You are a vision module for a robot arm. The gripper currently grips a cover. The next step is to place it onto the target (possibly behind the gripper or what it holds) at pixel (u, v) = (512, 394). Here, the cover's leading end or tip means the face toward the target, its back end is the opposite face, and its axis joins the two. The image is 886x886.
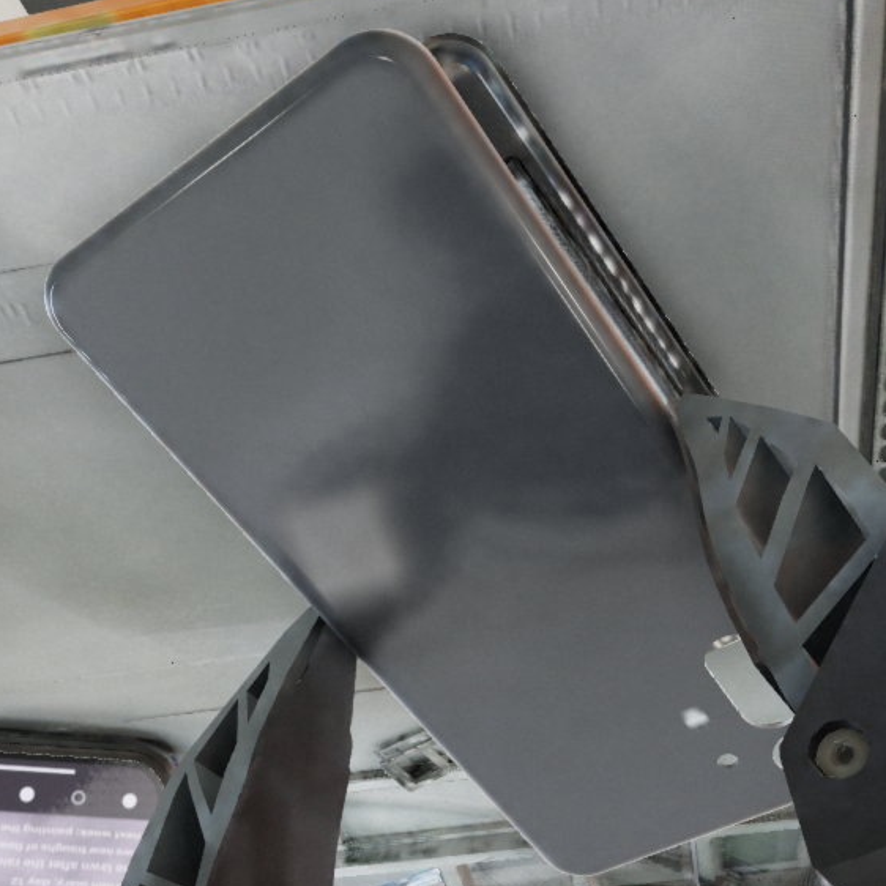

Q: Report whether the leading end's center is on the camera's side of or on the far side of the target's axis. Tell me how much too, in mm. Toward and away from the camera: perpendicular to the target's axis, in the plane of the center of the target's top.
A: 7.4 mm to the far side
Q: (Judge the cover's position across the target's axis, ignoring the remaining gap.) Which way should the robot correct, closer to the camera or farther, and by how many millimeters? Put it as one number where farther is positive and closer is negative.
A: -7.4 mm
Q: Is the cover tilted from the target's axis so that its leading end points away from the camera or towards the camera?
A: Away
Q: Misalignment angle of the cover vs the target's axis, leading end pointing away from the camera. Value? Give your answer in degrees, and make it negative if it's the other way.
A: 7
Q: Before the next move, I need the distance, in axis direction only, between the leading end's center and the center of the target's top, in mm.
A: 34.3
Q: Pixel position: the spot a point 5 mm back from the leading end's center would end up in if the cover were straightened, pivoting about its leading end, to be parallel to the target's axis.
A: (503, 551)
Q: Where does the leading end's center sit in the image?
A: (503, 532)
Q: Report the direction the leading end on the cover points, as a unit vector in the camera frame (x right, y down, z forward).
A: [0.08, -0.47, 0.88]
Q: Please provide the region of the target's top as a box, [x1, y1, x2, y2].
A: [284, 168, 718, 563]
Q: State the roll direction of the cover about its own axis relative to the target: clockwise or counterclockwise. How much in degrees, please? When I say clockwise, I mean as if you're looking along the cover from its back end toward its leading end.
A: 0°
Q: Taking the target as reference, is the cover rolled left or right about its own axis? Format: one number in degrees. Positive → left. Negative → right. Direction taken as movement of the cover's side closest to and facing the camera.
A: 0
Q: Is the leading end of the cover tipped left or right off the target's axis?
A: Right
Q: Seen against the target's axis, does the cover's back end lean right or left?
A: Left
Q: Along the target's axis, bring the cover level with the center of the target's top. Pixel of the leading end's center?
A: (500, 423)
